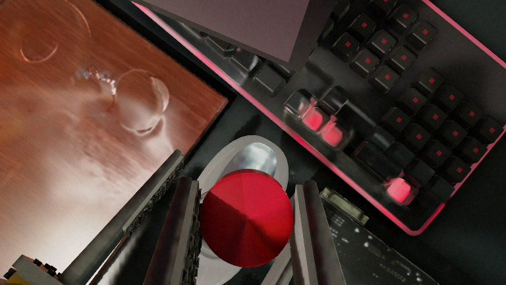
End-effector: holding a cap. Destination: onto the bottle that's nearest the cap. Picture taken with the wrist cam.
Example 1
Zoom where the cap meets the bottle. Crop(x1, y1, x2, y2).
crop(110, 55, 340, 285)
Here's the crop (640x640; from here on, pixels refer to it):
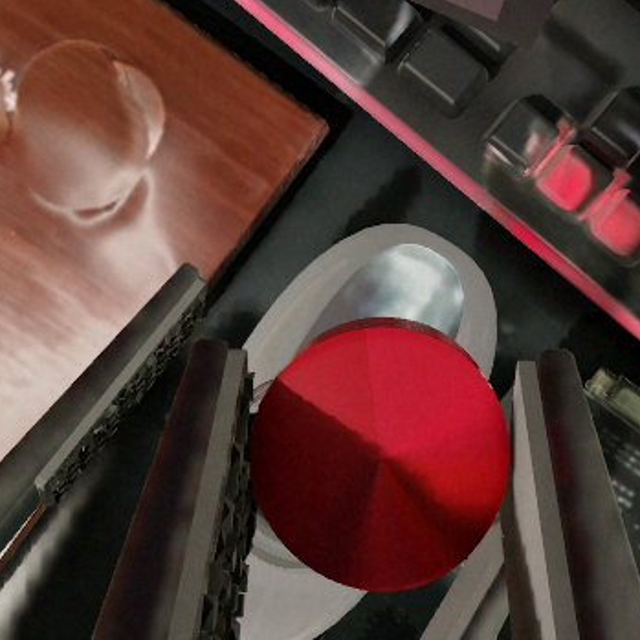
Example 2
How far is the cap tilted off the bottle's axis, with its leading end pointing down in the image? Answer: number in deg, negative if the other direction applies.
-1
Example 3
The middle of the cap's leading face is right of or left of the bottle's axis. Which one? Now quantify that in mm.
Right, 11 mm
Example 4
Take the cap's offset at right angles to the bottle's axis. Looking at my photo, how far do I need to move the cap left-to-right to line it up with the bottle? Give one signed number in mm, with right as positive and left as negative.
-11 mm
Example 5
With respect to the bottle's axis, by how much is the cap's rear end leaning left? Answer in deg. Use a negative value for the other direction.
-1
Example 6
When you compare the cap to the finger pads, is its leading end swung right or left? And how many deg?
Right, 1 degree
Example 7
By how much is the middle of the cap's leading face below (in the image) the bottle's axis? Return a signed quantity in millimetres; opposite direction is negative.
-8
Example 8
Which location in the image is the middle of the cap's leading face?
(381, 436)
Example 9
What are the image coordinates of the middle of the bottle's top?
(296, 494)
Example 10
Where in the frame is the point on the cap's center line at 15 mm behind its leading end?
(380, 455)
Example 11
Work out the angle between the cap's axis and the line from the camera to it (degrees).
8 degrees
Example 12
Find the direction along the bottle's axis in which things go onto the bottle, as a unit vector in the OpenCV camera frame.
[0.01, 0.04, 1.00]
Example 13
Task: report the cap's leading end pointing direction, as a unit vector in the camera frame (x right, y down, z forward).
[-0.01, 0.03, 1.00]
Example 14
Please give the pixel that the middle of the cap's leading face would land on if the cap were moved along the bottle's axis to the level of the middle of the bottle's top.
(381, 434)
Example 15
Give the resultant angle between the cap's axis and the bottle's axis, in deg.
1 degree
